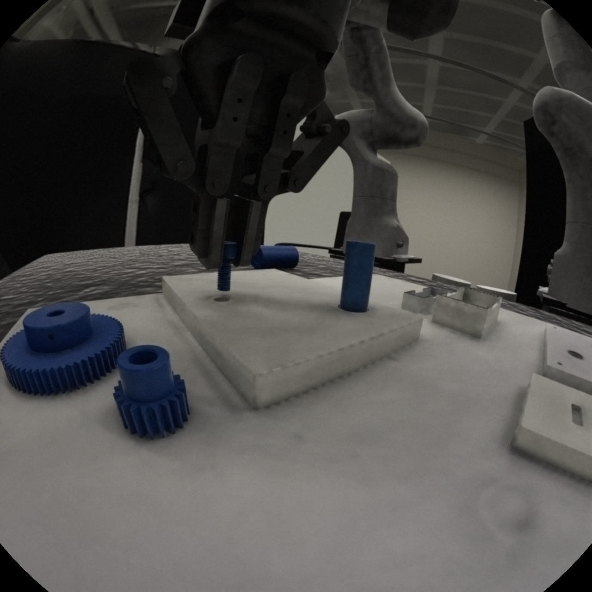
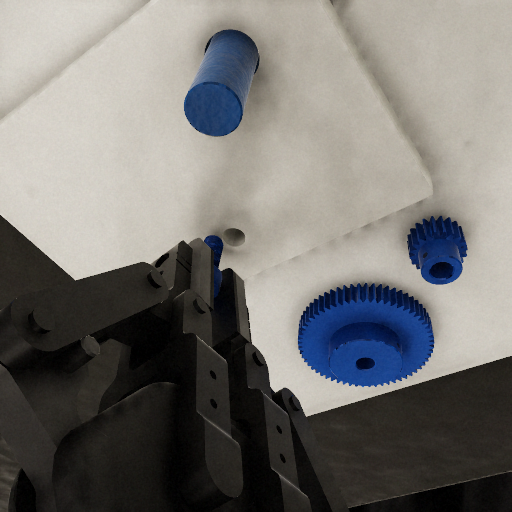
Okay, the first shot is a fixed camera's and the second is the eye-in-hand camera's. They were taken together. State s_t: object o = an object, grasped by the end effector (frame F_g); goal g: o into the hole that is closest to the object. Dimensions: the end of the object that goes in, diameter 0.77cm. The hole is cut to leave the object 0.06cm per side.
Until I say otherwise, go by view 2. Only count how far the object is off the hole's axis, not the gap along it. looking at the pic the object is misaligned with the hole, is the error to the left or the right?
to the left
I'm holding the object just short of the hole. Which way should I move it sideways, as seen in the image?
Right.
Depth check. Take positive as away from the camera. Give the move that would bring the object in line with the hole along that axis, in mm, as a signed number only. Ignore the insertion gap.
-2
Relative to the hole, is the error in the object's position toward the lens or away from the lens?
Away from the lens
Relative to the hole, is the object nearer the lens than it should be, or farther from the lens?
Farther
